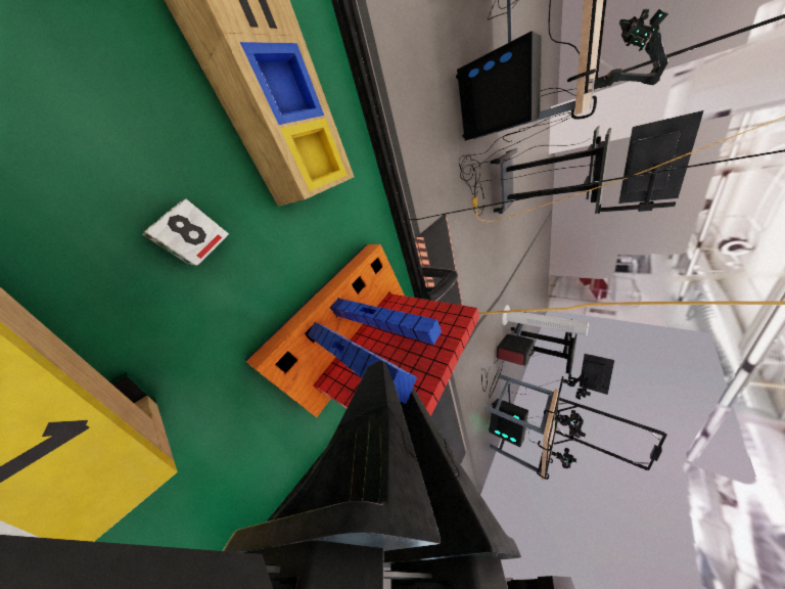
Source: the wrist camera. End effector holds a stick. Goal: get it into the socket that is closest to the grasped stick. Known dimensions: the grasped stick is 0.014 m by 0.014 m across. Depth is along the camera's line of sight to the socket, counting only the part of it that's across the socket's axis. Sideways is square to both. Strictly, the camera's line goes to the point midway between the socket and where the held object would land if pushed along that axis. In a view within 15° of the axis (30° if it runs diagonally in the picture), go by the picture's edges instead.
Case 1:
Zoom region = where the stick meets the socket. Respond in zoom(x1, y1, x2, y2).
zoom(270, 280, 380, 390)
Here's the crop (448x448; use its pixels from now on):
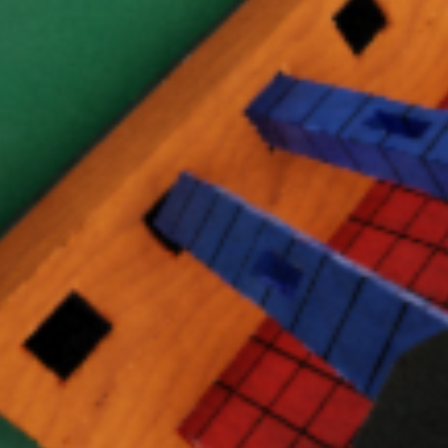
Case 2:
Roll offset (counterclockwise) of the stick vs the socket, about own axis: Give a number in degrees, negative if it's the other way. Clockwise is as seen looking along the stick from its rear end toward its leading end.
22
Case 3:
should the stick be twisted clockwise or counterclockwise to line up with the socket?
clockwise
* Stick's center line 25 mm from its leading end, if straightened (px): (255, 232)
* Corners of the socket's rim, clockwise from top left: (188, 168), (224, 211), (178, 262), (139, 219)
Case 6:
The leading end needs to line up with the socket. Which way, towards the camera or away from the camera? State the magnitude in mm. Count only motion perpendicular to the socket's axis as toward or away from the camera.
1.7 mm away
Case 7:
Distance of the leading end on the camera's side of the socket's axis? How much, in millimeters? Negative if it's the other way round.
1.7
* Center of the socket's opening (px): (183, 215)
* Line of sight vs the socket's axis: 35°
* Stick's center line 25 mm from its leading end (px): (227, 230)
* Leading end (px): (193, 208)
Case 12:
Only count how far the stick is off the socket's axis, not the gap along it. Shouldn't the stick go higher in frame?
No
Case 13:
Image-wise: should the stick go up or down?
Down
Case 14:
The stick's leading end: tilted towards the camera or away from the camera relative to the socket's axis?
Away
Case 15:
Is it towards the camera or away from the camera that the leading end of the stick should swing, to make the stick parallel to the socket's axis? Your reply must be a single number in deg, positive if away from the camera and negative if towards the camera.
-15
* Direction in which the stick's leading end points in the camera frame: [-0.56, -0.07, 0.83]
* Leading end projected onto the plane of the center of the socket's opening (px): (182, 203)
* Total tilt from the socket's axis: 16°
